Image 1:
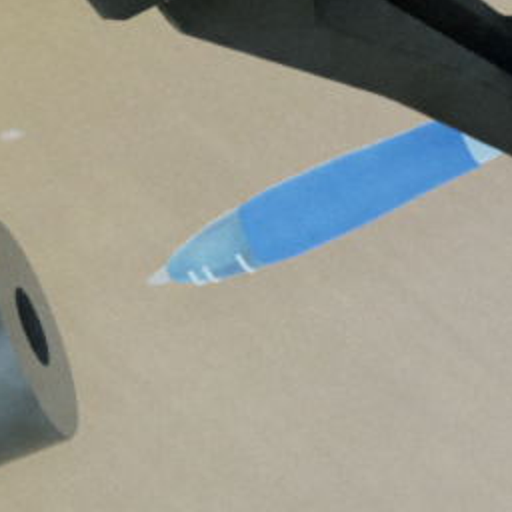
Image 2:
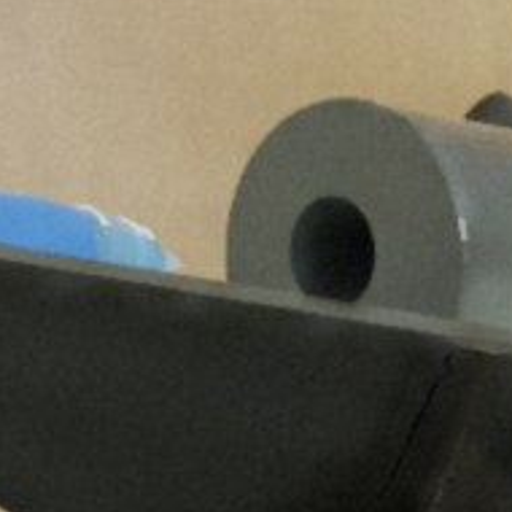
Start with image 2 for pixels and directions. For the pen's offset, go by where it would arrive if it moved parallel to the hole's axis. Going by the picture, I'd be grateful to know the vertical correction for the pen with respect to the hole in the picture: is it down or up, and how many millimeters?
Up, 2.0 mm
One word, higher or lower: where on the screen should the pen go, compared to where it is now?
higher
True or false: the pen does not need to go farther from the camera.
True
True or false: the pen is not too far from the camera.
False
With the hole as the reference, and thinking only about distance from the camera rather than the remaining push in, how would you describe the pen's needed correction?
Closer to the camera
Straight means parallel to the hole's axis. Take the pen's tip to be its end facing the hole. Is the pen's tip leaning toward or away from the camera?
It's leaning away from the camera.
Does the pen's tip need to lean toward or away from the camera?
It needs to lean toward the camera.
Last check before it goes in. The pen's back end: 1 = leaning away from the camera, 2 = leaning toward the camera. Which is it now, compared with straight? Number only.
2
